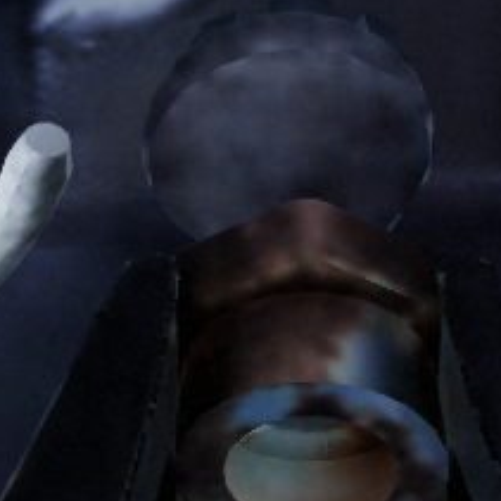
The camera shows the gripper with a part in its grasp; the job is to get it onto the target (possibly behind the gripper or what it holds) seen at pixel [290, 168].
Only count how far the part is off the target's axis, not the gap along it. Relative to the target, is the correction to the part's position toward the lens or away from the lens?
Toward the lens

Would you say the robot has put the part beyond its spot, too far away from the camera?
Yes

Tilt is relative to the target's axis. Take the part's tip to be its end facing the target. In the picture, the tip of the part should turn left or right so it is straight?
left

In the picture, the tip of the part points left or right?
right
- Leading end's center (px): (305, 302)
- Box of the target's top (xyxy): [149, 54, 428, 268]
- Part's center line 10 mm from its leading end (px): (308, 402)
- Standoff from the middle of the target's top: 0.0152 m
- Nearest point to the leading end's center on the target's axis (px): (304, 287)
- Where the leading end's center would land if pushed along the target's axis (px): (291, 182)
